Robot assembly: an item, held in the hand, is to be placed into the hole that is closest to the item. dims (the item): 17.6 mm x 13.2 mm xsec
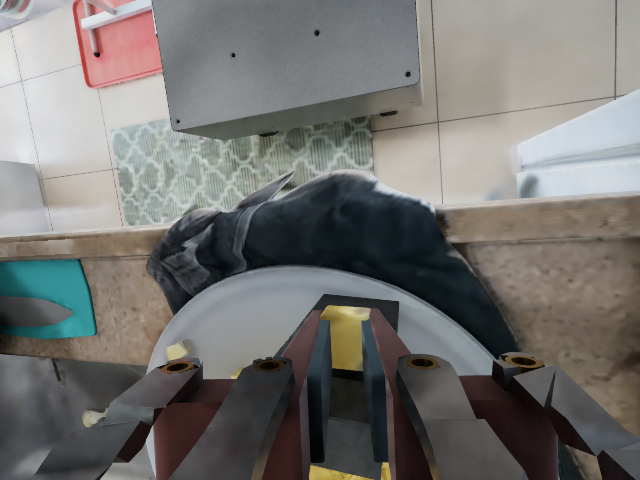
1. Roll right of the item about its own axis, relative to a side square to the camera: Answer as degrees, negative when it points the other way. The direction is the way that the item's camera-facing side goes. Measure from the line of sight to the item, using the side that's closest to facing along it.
-9
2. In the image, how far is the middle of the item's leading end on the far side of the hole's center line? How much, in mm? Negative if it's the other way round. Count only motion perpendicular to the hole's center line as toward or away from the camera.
-10.9
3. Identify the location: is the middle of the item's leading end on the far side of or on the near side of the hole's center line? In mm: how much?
near side, 10.9 mm
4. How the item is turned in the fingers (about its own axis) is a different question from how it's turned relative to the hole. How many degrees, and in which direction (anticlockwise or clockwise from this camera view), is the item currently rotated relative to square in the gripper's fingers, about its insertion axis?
10°, clockwise
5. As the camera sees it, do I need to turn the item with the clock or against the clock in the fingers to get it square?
against
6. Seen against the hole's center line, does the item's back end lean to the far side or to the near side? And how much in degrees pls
far side, 1 degree
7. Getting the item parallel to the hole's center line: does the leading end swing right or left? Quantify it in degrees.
left, 2 degrees
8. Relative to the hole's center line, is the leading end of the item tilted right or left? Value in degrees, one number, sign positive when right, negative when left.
2
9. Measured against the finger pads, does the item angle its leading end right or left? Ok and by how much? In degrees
left, 2 degrees
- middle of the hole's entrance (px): (346, 367)
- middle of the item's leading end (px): (346, 361)
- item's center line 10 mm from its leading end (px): (346, 336)
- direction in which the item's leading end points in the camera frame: [0.02, 0.99, 0.14]
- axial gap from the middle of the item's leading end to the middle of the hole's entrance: 8.5 mm
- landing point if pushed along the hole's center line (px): (345, 382)
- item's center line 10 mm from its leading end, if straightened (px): (347, 336)
